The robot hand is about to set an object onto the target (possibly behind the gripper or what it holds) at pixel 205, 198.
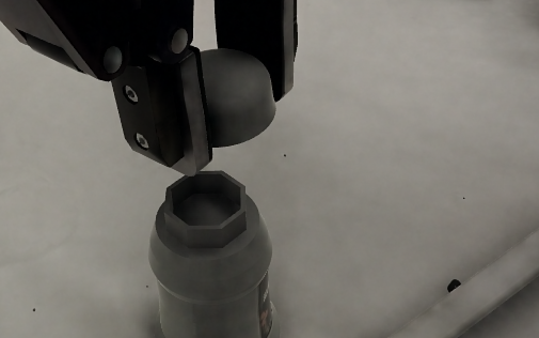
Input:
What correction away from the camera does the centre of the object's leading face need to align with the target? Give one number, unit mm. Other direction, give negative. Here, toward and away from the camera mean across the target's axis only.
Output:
-10

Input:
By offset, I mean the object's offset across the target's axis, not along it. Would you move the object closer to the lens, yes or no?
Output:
Yes

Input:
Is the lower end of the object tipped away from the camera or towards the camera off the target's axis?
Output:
Towards

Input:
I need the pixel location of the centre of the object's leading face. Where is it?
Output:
(218, 110)

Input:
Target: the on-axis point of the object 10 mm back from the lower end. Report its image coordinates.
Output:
(215, 80)

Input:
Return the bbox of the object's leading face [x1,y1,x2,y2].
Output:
[162, 77, 275, 147]

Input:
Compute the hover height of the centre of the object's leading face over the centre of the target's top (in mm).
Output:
24 mm

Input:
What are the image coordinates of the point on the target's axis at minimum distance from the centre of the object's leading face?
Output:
(199, 135)

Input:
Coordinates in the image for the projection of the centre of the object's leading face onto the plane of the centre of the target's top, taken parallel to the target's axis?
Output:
(222, 174)
